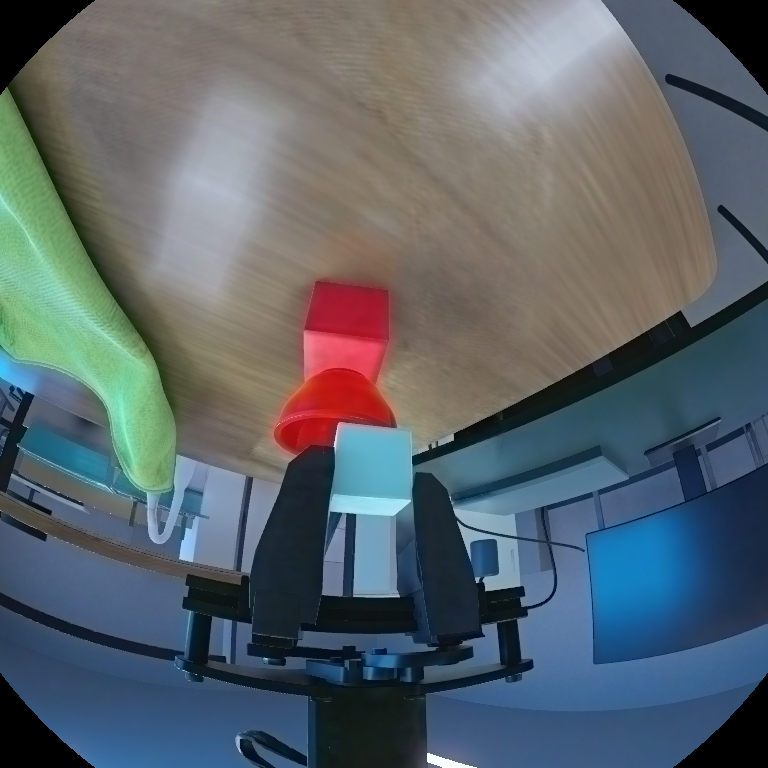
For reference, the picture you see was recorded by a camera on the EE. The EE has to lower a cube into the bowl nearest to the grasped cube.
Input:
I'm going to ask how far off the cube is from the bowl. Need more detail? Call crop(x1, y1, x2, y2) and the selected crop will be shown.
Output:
crop(200, 230, 540, 570)
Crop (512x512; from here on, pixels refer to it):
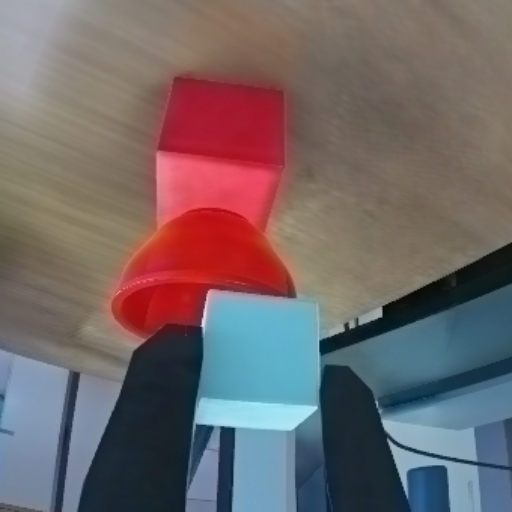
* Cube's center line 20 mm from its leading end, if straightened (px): [251, 403]
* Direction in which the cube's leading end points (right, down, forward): [0.01, -0.83, 0.56]
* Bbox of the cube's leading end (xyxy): [200, 286, 319, 340]
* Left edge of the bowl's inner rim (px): [121, 315]
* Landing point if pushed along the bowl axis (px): [255, 307]
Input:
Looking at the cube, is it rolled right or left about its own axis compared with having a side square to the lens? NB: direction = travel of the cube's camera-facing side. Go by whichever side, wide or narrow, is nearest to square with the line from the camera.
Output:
Right
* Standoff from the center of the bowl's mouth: 0.22 cm
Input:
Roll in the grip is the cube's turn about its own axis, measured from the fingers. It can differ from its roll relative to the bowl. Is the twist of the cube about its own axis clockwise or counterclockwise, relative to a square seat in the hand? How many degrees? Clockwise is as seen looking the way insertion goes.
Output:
Clockwise, 2°
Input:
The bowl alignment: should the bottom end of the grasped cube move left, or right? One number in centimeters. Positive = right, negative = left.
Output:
-1.14
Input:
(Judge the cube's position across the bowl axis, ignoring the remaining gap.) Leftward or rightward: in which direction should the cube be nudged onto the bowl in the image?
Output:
Leftward
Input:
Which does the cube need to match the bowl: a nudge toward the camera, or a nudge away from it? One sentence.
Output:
It needs a nudge away from the camera.
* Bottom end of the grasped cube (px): [254, 316]
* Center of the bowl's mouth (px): [205, 322]
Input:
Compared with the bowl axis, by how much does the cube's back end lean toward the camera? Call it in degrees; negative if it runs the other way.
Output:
1
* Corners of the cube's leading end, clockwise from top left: [208, 286], [319, 298], [292, 340], [200, 331]
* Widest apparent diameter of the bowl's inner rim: 172 px
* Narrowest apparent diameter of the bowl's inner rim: 67 px
